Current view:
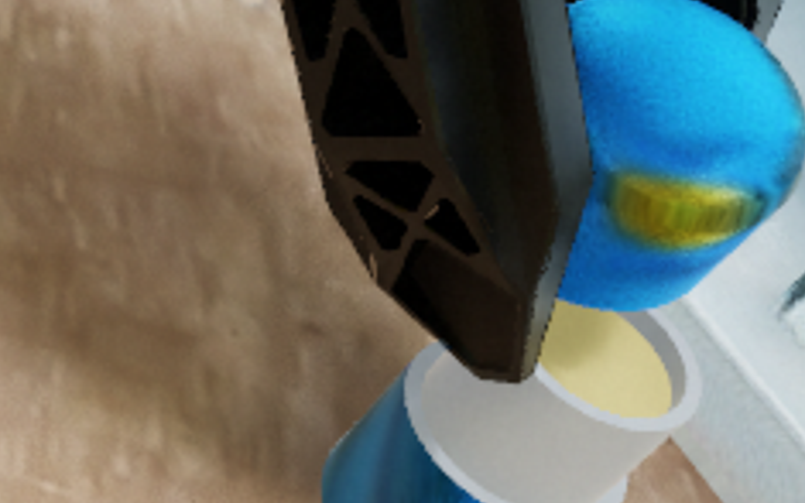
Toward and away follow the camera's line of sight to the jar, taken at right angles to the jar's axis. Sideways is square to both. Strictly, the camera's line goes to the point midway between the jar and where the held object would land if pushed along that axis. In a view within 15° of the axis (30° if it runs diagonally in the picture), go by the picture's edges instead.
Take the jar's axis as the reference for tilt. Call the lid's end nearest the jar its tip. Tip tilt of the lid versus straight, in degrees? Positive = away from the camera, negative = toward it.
+11°
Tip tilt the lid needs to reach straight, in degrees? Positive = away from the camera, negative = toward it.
-11°
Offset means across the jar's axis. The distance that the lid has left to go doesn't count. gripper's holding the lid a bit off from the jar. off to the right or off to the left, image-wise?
to the left
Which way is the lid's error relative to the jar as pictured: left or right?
Left
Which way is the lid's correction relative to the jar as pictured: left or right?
Right
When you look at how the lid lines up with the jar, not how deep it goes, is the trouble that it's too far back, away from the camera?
Yes
